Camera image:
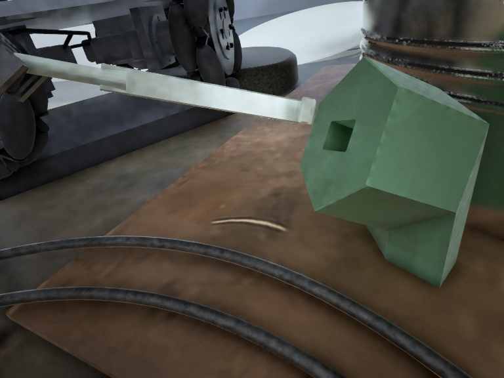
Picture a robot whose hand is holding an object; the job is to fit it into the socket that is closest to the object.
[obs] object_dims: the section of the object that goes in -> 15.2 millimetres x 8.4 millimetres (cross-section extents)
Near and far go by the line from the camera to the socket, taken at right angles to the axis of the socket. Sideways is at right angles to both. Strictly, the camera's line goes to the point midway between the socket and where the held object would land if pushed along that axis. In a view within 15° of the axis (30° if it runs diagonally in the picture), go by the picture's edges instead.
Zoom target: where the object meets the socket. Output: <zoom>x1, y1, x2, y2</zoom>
<zoom>150, 0, 440, 290</zoom>
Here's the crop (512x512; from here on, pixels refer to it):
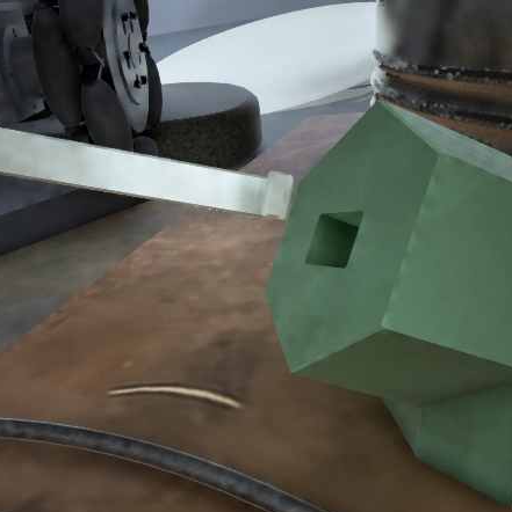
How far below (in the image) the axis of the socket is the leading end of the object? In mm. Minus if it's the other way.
-4.6
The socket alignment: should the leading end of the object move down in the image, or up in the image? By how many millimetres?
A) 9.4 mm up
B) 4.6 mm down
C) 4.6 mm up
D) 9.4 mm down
B
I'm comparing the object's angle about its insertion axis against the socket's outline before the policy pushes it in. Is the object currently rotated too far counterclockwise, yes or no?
No.
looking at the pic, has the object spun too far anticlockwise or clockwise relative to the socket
clockwise
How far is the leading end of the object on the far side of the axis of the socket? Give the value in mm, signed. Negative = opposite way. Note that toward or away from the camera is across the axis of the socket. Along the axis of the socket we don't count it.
-8.3
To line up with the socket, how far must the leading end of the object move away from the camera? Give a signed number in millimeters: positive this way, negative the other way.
8.3
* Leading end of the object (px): (283, 198)
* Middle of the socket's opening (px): (332, 239)
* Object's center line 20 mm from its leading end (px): (189, 182)
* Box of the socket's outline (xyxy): [304, 210, 364, 268]
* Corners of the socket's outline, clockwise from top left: (320, 213), (364, 210), (345, 268), (304, 263)
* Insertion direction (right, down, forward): [0.93, 0.25, 0.28]
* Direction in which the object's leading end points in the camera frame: [0.96, 0.10, 0.24]
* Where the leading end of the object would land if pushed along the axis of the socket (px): (357, 225)
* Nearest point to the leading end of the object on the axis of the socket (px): (262, 215)
